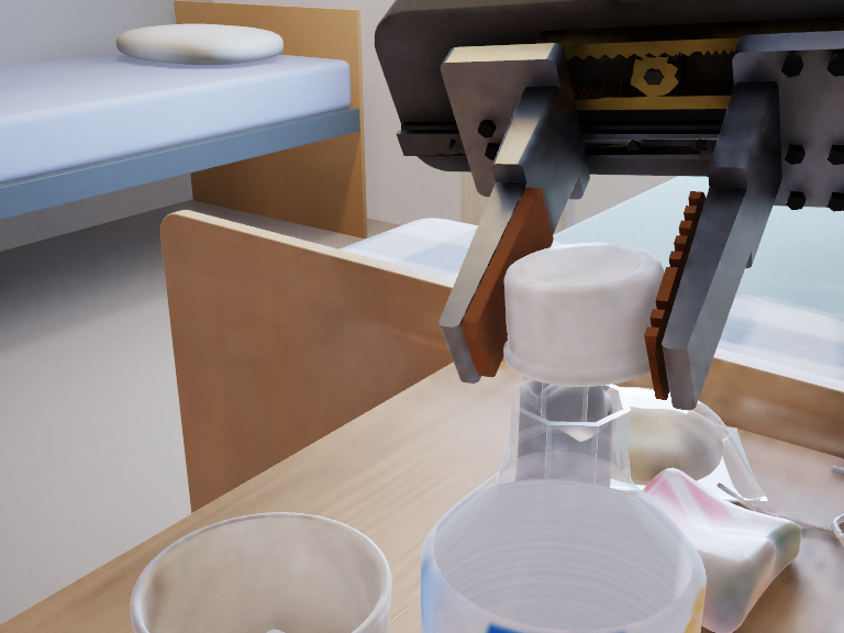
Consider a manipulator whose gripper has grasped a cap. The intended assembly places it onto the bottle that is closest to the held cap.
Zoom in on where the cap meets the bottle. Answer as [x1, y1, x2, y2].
[400, 180, 760, 540]
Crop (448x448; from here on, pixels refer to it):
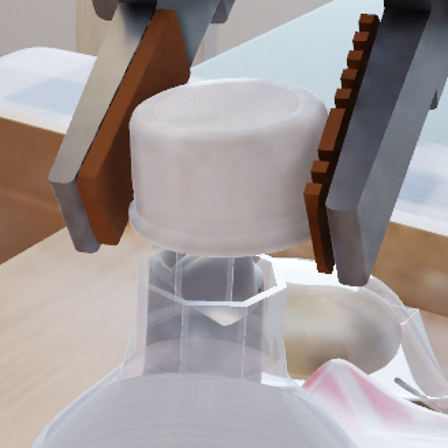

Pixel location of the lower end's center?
x=232, y=214

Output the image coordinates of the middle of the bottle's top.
x=210, y=271

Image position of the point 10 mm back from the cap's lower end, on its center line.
x=229, y=151

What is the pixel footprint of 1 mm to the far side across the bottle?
2.8

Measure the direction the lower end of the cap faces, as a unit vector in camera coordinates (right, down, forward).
[0.12, 0.93, 0.36]

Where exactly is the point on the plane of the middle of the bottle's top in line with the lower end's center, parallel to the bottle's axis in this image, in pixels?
x=228, y=301

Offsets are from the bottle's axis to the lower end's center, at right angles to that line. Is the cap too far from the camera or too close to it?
Too close to the camera, by 9.8 mm.

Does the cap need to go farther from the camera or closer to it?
Farther from the camera, by 9.8 mm.

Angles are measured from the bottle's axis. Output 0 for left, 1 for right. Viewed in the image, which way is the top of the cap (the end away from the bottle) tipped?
0

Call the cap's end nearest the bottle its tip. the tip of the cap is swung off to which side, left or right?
right
